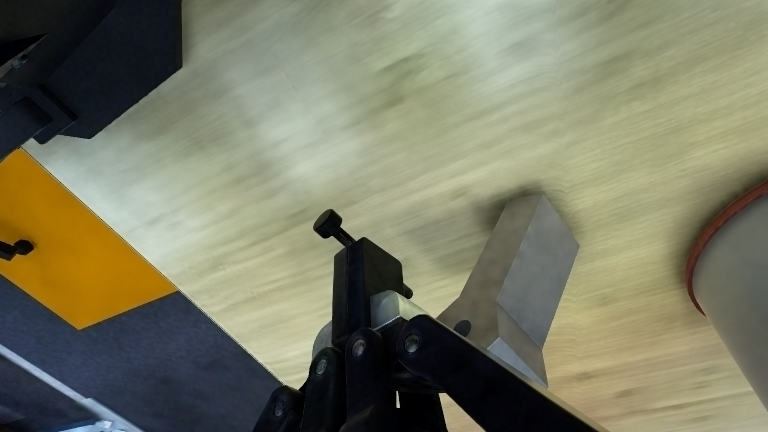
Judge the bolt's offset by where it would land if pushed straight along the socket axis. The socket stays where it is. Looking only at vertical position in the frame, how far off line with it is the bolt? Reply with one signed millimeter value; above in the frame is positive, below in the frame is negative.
-4.6 mm
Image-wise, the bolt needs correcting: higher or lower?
Higher
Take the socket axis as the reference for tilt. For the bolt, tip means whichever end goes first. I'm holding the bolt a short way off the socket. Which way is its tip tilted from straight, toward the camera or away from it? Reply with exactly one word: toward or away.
toward
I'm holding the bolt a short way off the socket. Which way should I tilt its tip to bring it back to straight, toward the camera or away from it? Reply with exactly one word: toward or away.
away
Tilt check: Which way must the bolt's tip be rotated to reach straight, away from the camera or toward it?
The tip must be rotated 2° away from the camera.
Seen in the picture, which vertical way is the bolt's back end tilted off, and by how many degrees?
Down, 2°
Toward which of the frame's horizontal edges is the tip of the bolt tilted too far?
Toward the top edge
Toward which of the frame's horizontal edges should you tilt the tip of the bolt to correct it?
Toward the bottom edge
